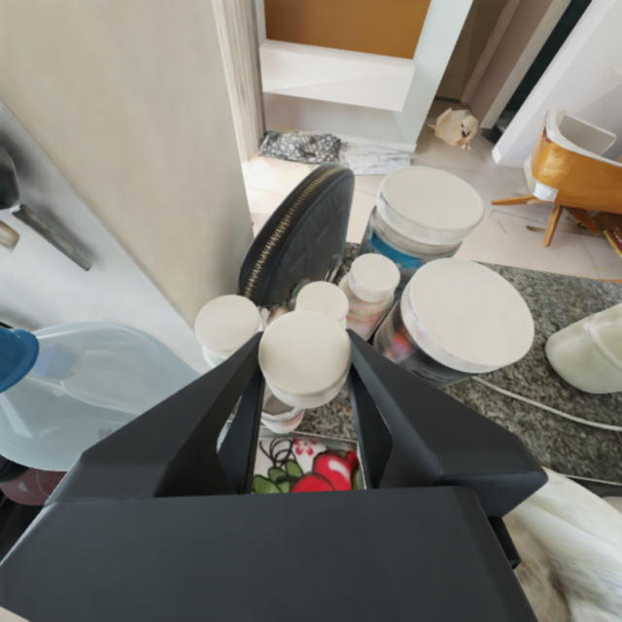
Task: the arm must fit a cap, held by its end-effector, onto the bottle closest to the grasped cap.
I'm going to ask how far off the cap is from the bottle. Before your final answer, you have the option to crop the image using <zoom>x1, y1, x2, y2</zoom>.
<zoom>200, 280, 430, 510</zoom>
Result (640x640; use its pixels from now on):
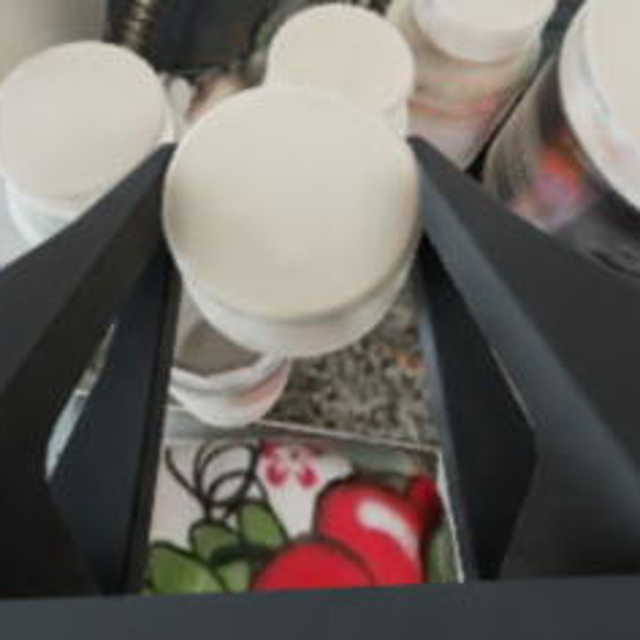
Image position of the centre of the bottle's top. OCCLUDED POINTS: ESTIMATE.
(213, 280)
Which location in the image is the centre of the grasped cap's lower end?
(295, 241)
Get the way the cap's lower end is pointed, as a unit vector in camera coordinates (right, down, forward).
[0.00, 0.56, 0.83]
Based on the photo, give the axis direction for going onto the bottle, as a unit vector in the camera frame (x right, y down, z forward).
[-0.07, 0.50, 0.86]
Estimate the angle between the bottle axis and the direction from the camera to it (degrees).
14°
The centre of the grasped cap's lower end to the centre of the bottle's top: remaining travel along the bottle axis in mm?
Hard to tell when looking along the axis: probably 7 to 21 mm. A look from the side would settle it.
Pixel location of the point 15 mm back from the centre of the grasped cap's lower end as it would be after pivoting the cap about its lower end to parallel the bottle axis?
(300, 213)
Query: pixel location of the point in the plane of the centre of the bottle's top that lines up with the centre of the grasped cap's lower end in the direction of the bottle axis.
(291, 262)
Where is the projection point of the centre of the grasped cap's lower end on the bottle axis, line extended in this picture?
(209, 260)
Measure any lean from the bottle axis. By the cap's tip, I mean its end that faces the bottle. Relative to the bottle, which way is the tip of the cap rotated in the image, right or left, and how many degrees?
Right, 4 degrees
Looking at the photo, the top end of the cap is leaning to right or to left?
left
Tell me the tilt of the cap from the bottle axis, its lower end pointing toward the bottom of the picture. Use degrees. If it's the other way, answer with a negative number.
4
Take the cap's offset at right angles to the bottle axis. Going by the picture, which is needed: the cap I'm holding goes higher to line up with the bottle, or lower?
lower
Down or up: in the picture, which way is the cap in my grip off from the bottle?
up
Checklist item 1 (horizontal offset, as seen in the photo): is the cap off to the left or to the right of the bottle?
Right
